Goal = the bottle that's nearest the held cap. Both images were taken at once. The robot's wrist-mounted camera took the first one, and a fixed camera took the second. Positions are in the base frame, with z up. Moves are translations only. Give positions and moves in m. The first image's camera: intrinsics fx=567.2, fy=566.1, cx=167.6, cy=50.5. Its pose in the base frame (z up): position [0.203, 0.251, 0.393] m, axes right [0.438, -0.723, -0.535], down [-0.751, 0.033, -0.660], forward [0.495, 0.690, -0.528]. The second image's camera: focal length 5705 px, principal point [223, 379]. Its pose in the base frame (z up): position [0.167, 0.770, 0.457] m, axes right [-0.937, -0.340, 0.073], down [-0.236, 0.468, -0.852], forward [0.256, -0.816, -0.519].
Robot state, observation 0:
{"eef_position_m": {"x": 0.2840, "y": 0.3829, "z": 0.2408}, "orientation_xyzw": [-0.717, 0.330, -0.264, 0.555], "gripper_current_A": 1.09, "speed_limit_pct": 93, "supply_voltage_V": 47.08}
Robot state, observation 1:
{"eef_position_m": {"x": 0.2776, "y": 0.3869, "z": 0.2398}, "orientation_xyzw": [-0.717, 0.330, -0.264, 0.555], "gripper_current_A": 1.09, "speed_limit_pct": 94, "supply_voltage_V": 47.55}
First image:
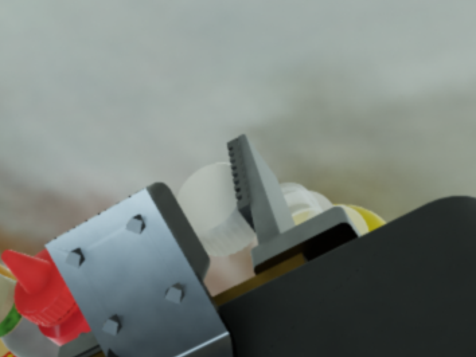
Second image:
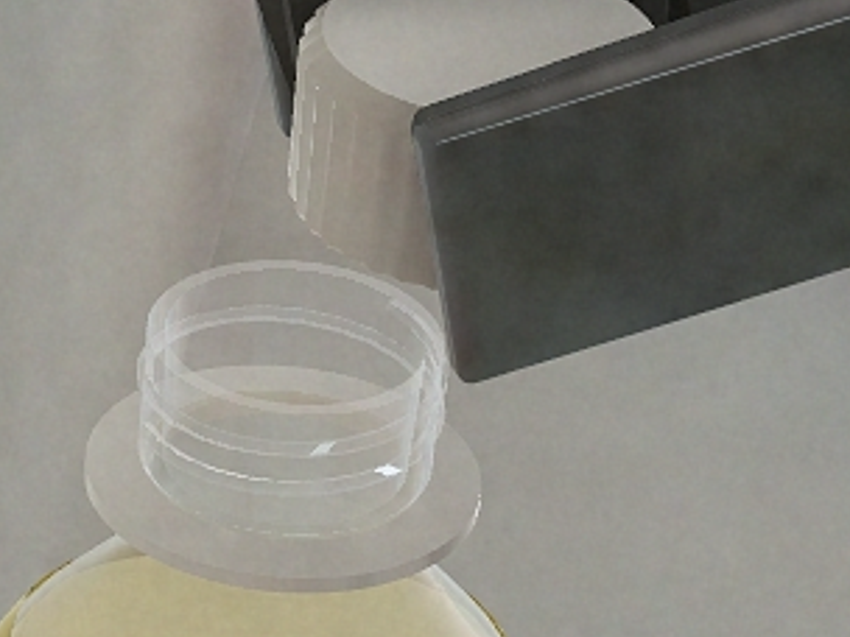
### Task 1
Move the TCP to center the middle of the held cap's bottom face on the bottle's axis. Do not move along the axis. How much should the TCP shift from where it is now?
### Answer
{"x": 0.0159, "y": -0.0063, "z": 0.0000}

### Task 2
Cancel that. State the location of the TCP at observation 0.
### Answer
{"x": 0.2840, "y": 0.3829, "z": 0.2408}

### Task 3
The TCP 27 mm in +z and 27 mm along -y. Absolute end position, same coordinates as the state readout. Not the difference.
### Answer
{"x": 0.2776, "y": 0.3599, "z": 0.2668}
